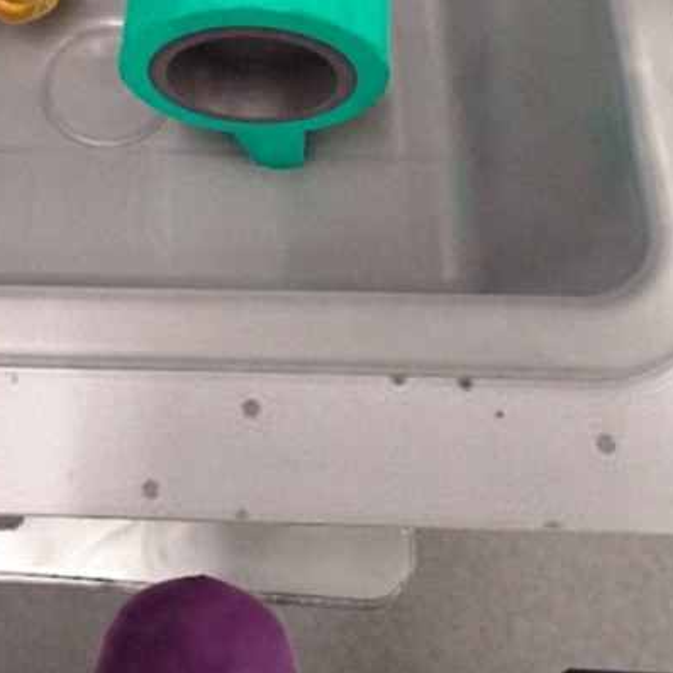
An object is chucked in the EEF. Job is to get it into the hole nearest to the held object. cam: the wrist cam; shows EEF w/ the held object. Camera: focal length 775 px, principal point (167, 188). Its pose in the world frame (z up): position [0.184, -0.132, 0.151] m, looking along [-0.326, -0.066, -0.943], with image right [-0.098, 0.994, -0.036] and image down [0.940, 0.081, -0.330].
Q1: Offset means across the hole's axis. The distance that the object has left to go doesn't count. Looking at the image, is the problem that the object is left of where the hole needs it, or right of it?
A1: It's left of it.

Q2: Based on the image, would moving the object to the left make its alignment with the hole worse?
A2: Yes

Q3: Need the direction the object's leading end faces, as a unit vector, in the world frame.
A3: [-1.00, -0.01, 0.01]

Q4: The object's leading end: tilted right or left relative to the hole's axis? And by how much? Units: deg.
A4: Left, 1°

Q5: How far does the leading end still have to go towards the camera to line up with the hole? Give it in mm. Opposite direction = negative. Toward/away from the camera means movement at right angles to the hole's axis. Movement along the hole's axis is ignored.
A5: -0.7

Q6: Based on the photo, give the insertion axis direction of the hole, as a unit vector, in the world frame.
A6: [-1.00, 0.00, 0.00]

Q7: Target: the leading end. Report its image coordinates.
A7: (203, 574)

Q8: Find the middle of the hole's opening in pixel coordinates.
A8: (250, 81)

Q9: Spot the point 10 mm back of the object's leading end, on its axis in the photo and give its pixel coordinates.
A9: (199, 635)

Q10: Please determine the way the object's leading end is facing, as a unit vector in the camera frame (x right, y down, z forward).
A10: [0.09, -0.94, 0.32]

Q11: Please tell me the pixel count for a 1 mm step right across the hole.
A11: 4.4

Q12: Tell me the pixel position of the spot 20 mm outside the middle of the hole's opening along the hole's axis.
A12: (244, 162)

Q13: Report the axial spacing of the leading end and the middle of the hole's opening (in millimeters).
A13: 102.2 mm

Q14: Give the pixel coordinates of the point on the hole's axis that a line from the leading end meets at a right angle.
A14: (215, 575)

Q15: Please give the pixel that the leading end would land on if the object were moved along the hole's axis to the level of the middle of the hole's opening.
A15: (241, 79)
